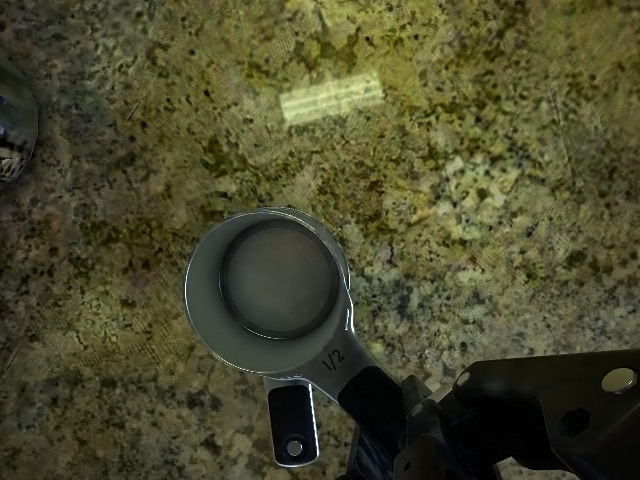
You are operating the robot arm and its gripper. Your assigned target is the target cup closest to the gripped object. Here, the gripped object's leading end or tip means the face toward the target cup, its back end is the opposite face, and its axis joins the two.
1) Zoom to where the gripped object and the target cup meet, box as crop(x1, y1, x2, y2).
crop(110, 130, 420, 440)
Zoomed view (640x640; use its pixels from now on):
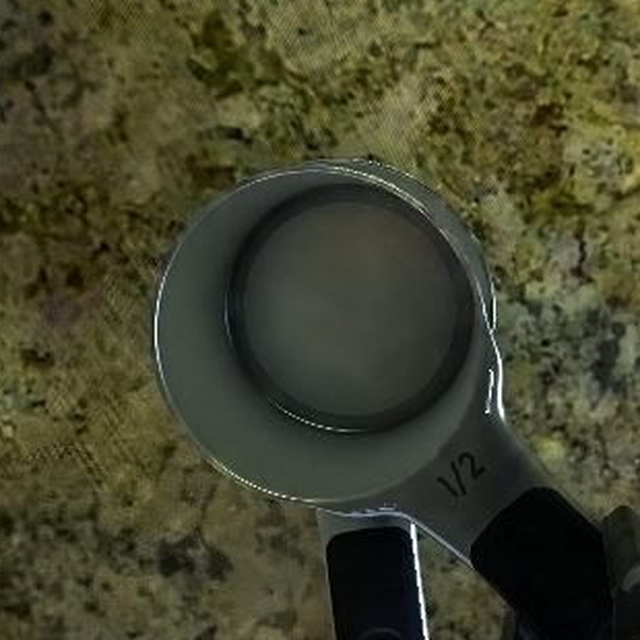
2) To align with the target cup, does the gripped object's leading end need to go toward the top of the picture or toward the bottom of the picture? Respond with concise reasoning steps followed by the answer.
Leading end at x=348, y=309, target cup at x=340, y=312
Gap along the axis ≈ 15.1 mm
Pushed straight in, it lands at x=355, y=303
Its miss has a component of 8.5 px toward the top of the picture
Scale that way ≈ 3.57 px/mm
Offset = 8.5 / 3.57 = 2.4 mm
=> down
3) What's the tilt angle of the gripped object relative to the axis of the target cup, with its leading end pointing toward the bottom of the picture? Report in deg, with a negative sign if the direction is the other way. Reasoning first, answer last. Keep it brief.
Leading end at x=348, y=309
30 mm back along its center line: x=319, y=334
If it were straight, that would be at x=331, y=323
The difference has a component of 10.4 px toward the bottom of the picture
At about 4.66 px/mm, that's 10.4 / 4.66 = 2.2 mm
Its back end leans asin(2.2 / 30) = 4° that way, so its leading end points toward the top of the picture
=> -4
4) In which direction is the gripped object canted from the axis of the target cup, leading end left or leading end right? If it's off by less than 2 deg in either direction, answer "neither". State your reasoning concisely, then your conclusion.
Leading end at x=348, y=309
30 mm back along its center line: x=319, y=334
If it were straight, that would be at x=331, y=323
The difference has a component of 11.7 px left
At about 4.64 px/mm, that's 11.7 / 4.64 = 2.5 mm
Its back end leans asin(2.5 / 30) = 5° that way, so its leading end points right
=> right
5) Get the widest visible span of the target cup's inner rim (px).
300 px
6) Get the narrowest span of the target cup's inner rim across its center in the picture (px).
294 px
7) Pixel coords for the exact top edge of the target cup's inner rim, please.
x=340, y=162
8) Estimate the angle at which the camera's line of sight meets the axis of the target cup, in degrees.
10 deg
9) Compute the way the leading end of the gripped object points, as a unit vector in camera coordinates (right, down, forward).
[0.09, -0.06, 0.99]
